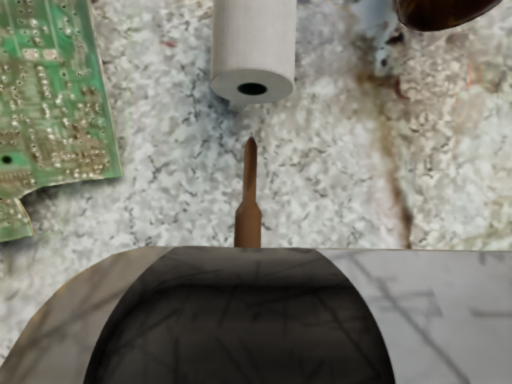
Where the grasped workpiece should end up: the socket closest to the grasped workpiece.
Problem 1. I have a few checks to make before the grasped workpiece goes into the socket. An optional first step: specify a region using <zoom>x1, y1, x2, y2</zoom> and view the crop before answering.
<zoom>140, 40, 370, 270</zoom>
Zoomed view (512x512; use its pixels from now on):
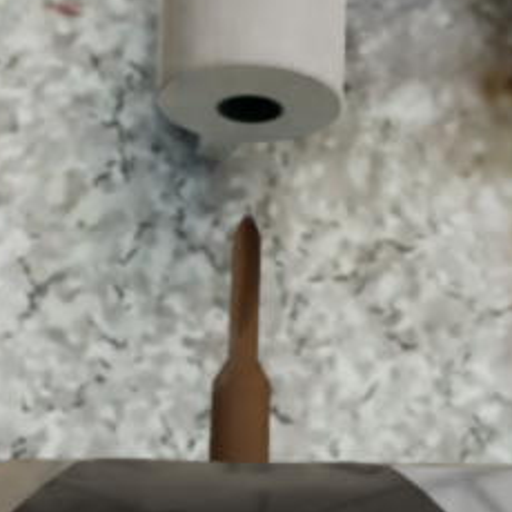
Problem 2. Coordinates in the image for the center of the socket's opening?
(250, 109)
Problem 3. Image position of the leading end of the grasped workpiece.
(248, 201)
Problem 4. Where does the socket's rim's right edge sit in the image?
(280, 111)
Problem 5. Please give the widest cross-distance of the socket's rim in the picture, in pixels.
61
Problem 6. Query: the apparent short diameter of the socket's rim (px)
26
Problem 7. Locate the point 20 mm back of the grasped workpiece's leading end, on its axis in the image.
(244, 312)
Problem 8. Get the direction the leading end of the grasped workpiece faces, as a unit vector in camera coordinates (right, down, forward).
[0.03, -0.98, 0.21]
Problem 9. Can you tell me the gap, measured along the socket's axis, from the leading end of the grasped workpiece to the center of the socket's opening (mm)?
18.5
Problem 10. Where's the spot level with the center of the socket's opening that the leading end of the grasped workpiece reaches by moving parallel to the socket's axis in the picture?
(251, 95)
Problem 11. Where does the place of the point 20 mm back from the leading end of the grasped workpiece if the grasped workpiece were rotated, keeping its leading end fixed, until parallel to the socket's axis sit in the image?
(245, 315)
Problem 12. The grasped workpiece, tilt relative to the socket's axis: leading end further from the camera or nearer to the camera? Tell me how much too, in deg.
12 deg further
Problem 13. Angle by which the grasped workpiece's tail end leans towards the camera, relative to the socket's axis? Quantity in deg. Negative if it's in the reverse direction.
12
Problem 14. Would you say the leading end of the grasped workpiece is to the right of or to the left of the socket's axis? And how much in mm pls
0.2 mm right
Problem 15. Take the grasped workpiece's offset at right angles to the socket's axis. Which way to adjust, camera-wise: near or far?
Far.
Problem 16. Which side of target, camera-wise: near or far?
Near.
